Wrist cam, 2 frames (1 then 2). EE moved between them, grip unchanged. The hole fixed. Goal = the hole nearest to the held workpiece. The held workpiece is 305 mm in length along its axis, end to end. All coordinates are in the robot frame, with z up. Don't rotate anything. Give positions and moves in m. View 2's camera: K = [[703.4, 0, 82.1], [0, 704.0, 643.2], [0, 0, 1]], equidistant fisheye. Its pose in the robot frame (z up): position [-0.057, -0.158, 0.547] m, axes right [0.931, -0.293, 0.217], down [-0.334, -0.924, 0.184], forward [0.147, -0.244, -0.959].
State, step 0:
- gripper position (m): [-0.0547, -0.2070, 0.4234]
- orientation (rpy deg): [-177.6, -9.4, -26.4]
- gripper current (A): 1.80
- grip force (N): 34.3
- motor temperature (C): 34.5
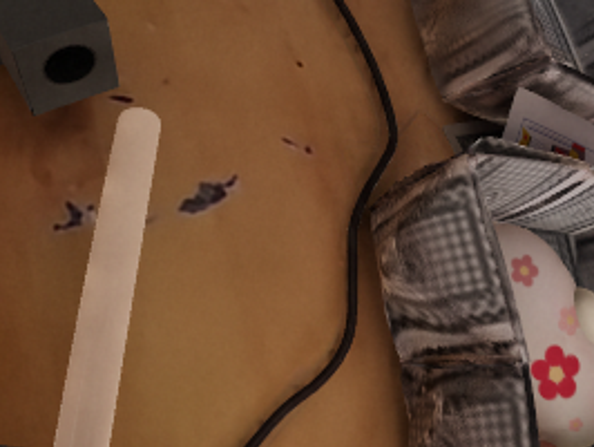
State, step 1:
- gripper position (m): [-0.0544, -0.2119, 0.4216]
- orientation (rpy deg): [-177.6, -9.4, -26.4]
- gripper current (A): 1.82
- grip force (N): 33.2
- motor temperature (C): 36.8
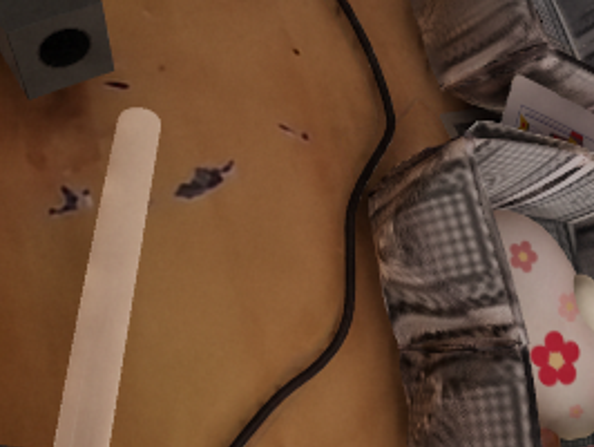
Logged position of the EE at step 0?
[-0.0547, -0.2070, 0.4234]
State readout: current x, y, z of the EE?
[-0.0544, -0.2119, 0.4216]
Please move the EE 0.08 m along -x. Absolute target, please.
[-0.1344, -0.2119, 0.4216]
